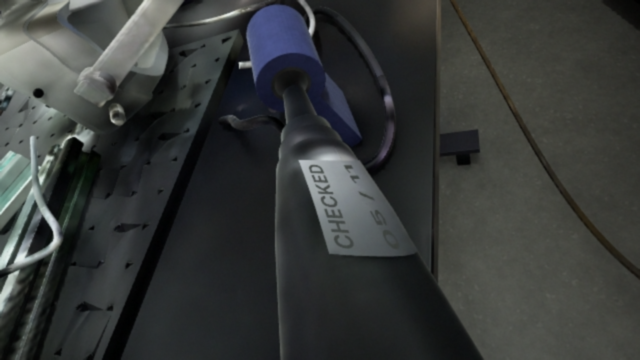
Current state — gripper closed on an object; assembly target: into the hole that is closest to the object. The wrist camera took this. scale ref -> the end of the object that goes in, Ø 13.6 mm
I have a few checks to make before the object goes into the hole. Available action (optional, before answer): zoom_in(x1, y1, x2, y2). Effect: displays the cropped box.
zoom_in(180, 0, 380, 200)
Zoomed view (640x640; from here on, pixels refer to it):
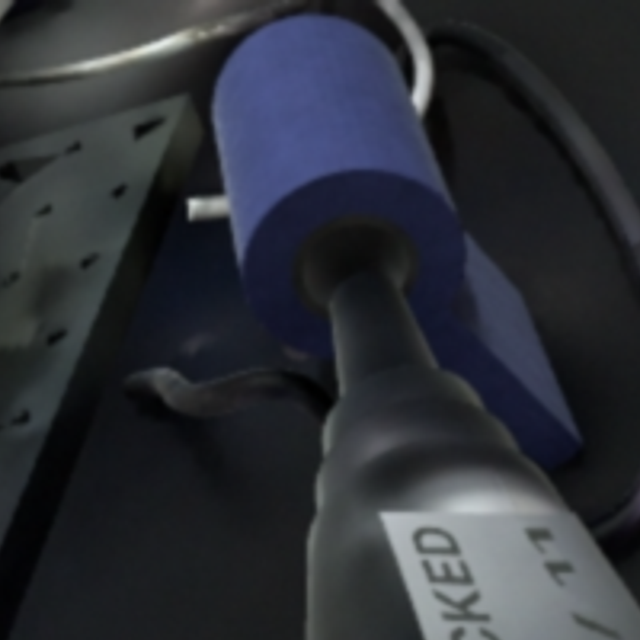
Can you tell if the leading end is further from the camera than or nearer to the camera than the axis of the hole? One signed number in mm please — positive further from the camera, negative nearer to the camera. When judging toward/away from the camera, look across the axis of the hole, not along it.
-4.8
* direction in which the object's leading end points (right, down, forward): [-0.21, -0.70, 0.69]
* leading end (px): (366, 303)
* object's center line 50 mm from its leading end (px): (441, 551)
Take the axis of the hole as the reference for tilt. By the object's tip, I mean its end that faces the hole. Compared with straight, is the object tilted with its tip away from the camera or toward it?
It's tilted with its tip away from the camera.
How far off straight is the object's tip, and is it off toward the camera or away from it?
4°, away from the camera
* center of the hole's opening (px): (356, 271)
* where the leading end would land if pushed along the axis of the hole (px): (349, 244)
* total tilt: 4°
